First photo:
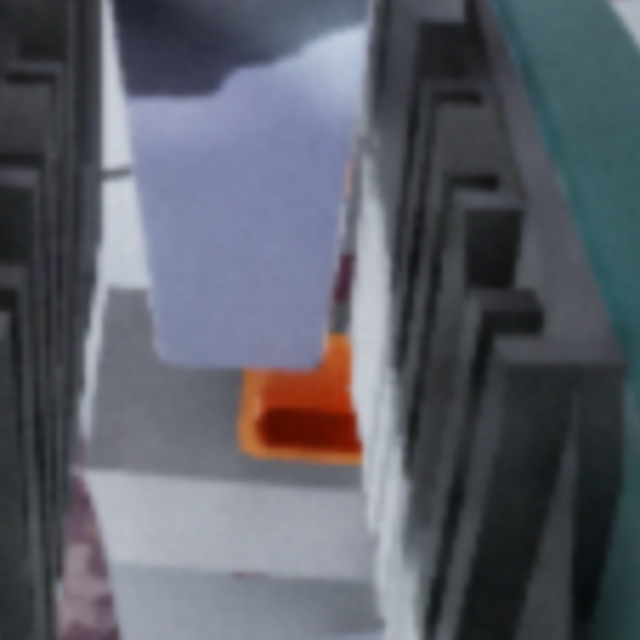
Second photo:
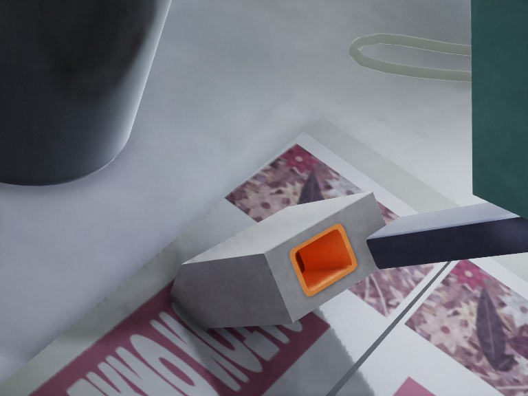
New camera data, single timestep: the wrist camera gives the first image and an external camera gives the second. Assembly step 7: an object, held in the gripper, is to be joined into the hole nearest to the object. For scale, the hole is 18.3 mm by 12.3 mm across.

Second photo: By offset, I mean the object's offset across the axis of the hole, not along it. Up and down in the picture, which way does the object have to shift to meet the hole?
Down

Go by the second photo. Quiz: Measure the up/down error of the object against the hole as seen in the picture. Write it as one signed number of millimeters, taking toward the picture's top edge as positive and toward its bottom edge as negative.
+2 mm

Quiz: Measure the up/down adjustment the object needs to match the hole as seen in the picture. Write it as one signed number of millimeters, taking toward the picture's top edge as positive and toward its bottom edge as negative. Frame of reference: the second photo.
-2 mm

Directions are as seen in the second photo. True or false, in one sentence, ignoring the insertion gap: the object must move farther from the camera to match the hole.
False, it must not move farther from the camera.

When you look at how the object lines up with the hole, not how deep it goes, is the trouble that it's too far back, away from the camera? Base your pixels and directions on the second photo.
Yes
